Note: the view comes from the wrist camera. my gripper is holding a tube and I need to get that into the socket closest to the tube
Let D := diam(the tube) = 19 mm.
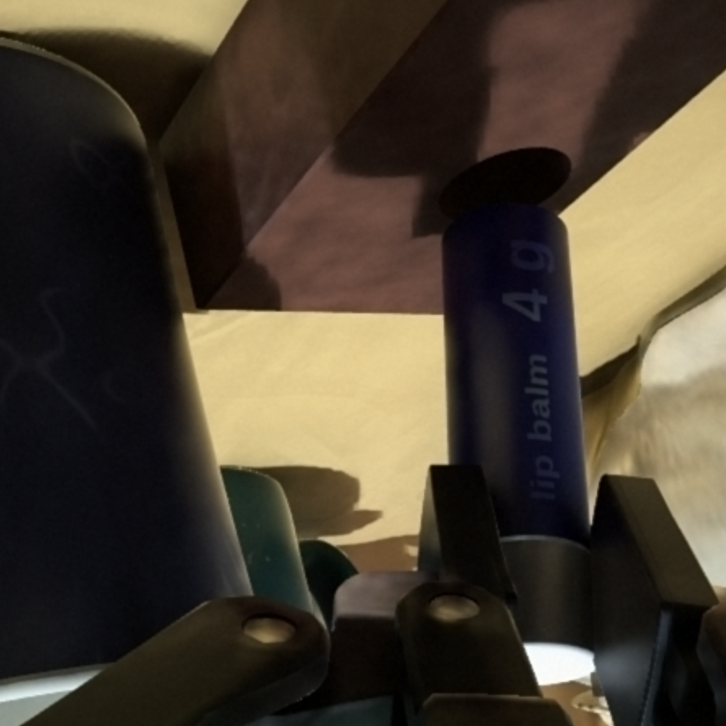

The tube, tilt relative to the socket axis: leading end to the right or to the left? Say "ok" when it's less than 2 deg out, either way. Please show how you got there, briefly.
Leading end at [504, 238]
50 mm back along its center line: [520, 547]
If it were straight, that would be at [598, 551]
The difference has a component of 71.8 px to the left
At about 7.33 px/mm, that's 71.8 / 7.33 = 9.8 mm
Its rear end leans asin(9.8 / 50) = 11° that way, so its leading end points to the right
So: Right
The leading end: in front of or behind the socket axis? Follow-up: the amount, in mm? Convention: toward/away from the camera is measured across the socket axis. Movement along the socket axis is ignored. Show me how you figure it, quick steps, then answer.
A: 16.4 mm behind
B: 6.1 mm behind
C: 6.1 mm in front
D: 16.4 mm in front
Leading end at [504, 238], socket at [504, 186]
Gap along the axis ≈ 5.0 mm
Pushed straight in, it lands at [495, 209]
Its miss has a component of 18.6 px away from the viewer
Scale that way ≈ 3.04 px/mm
Offset = 18.6 / 3.04 = 6.1 mm
So: B
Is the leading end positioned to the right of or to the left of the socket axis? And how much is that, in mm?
2.3 mm left
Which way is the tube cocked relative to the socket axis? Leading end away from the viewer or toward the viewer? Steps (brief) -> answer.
If it were straight, the tube would be seen about 65° from end-on
It's seen about 55° from end-on
Its rear end leans 65 - 55 = 10° toward the viewer, so its leading end points away from the viewer
So: Away
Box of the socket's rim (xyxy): [438, 147, 571, 223]
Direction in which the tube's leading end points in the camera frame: [0.01, -0.92, 0.38]
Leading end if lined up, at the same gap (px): [513, 216]
